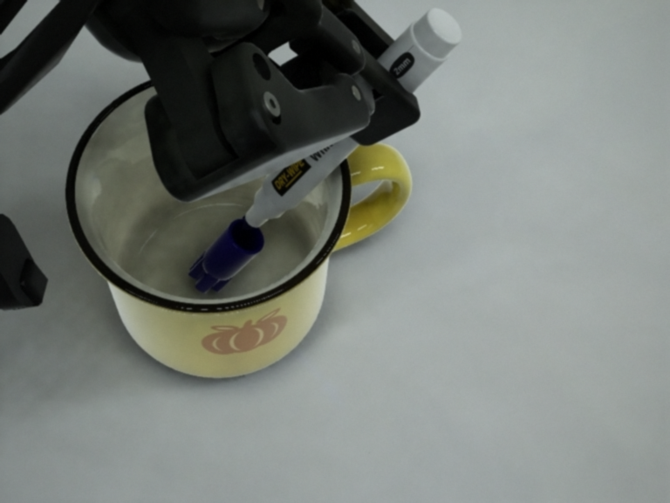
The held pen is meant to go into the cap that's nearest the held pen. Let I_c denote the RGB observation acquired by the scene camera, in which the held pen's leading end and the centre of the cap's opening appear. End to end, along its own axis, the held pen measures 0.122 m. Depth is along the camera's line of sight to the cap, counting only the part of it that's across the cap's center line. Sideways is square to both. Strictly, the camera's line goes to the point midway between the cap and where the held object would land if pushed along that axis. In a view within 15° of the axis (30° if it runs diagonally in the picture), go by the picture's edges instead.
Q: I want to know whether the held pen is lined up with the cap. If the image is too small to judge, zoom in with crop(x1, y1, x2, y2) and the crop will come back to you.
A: crop(190, 190, 290, 290)
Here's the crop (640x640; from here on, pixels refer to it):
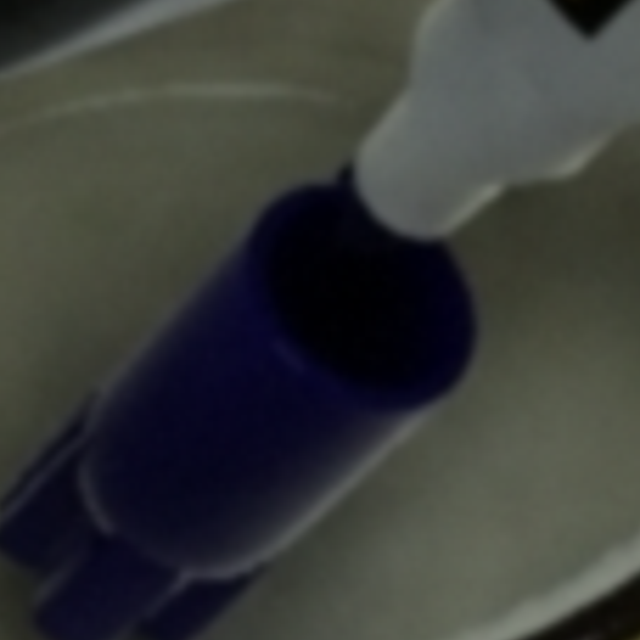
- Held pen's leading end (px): (349, 245)
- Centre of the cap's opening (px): (364, 293)
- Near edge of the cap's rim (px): (305, 353)
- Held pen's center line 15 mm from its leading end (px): (470, 122)
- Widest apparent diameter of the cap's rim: 220 px
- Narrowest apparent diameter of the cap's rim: 164 px
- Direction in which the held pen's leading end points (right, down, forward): [-0.54, 0.45, 0.71]
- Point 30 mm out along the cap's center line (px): (613, 44)
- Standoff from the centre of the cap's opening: 3 mm
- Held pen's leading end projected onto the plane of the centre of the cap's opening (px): (324, 270)
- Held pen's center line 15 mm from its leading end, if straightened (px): (470, 122)
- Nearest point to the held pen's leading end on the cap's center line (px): (389, 268)
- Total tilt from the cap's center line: 0 degrees
